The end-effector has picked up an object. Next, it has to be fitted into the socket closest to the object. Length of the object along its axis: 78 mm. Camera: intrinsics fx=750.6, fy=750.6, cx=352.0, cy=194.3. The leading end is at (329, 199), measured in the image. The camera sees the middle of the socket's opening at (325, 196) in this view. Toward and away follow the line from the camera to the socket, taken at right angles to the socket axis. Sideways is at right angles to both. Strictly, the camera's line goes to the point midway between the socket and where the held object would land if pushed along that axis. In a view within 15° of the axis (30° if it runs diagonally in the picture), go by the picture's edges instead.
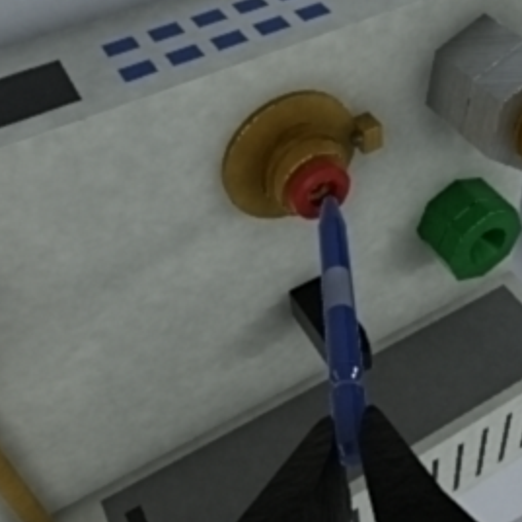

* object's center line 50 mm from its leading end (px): (343, 347)
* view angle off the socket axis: 49°
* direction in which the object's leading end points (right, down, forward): [-0.09, -0.67, 0.73]
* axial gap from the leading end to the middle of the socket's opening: 2.0 mm
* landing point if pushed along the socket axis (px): (326, 195)
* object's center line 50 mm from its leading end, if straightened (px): (434, 322)
